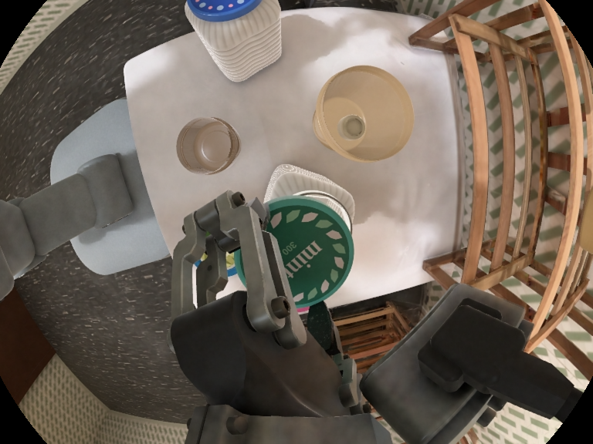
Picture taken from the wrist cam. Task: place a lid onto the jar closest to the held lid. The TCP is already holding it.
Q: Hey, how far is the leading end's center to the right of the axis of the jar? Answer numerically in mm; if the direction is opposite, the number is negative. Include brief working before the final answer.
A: Leading end at (294, 253), jar at (312, 233)
Gap along the axis ≈ 61.7 mm
Pushed straight on, it lands at (289, 227)
Its miss has a component of 20.1 px to the left
Scale that way ≈ 0.99 px/mm
Offset = 20.1 / 0.99 = 20.3 mm
Answer: -20.3
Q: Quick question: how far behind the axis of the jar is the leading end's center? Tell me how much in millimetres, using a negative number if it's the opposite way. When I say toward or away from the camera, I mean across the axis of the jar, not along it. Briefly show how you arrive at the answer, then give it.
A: Leading end at (294, 253), jar at (312, 233)
Gap along the axis ≈ 61.7 mm
Pushed straight on, it lands at (289, 227)
Its miss has a component of 13.0 px toward the viewer
Scale that way ≈ 0.92 px/mm
Offset = 13.0 / 0.92 = 14.1 mm
Answer: -14.1
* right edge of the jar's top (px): (352, 221)
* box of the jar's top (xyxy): [270, 192, 352, 269]
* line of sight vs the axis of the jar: 22 degrees
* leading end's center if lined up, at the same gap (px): (324, 260)
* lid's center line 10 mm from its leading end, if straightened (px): (295, 258)
